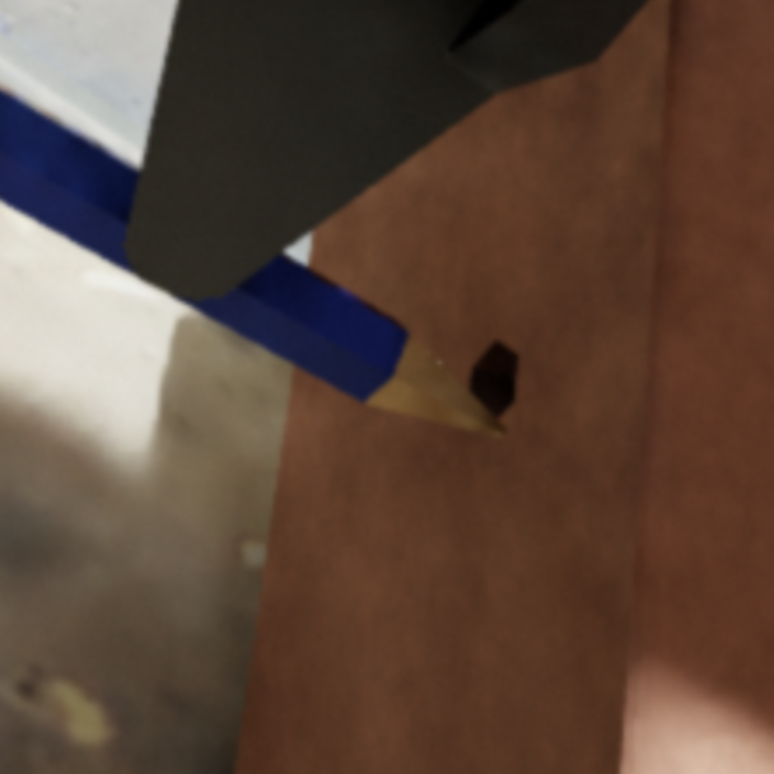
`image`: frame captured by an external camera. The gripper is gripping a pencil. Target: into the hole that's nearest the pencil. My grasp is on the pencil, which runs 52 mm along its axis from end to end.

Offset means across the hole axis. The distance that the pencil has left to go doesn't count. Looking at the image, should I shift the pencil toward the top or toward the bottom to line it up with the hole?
Shift it toward the top of the image.
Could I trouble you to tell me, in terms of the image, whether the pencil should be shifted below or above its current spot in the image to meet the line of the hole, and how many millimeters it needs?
Above, 4.1 mm
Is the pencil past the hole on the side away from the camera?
No
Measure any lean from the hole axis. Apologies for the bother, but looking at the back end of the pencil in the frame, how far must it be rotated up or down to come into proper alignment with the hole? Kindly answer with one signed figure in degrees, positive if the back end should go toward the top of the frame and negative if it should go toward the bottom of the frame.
-15°
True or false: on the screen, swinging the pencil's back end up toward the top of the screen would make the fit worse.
True
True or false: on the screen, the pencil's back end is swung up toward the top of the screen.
True
